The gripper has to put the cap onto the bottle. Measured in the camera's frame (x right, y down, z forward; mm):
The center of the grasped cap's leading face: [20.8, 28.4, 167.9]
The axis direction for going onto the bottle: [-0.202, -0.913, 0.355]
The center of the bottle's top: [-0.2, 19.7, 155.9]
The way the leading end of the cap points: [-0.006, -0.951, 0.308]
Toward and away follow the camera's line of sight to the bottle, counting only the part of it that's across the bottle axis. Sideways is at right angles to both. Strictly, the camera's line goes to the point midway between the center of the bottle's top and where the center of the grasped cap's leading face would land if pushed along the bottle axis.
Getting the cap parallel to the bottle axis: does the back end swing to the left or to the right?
right
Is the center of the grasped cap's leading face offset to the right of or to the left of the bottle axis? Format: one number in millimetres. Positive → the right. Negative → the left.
+18.1
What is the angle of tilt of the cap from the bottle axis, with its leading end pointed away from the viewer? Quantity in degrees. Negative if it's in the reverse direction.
-2
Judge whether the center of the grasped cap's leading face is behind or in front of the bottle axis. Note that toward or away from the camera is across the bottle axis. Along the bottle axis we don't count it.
behind
